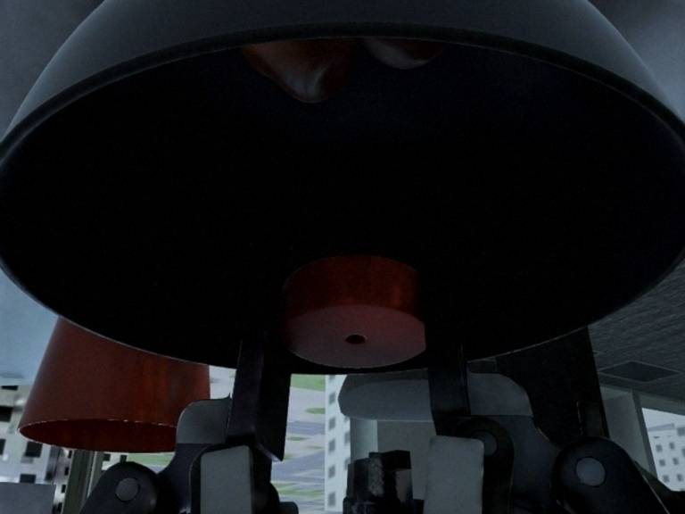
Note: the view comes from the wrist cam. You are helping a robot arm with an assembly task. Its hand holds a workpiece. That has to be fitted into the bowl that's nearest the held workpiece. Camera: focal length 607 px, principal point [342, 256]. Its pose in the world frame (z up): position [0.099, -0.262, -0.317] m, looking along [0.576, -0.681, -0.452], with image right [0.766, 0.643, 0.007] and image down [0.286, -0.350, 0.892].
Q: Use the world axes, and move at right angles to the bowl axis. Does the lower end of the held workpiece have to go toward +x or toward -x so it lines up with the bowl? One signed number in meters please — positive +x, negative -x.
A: -0.0015

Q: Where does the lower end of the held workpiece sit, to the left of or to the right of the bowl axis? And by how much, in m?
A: 0.0024 m right

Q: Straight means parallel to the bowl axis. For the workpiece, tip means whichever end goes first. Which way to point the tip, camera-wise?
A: Toward the camera.

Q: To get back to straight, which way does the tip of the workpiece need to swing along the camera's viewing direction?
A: Toward the camera

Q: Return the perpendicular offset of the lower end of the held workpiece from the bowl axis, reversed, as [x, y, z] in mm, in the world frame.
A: [-1.5, -1.9, 0.0]

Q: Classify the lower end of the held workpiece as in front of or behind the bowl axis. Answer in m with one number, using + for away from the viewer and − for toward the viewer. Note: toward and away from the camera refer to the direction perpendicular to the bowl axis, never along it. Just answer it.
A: -0.0005

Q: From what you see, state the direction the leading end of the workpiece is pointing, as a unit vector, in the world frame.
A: [0.08, -0.06, -0.99]
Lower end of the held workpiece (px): [356, 293]
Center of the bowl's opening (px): [346, 279]
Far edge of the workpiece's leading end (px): [356, 325]
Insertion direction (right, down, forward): [-0.01, -0.89, 0.45]
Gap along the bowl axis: 0.0040 m
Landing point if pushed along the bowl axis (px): [355, 278]
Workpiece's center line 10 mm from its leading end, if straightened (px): [356, 330]
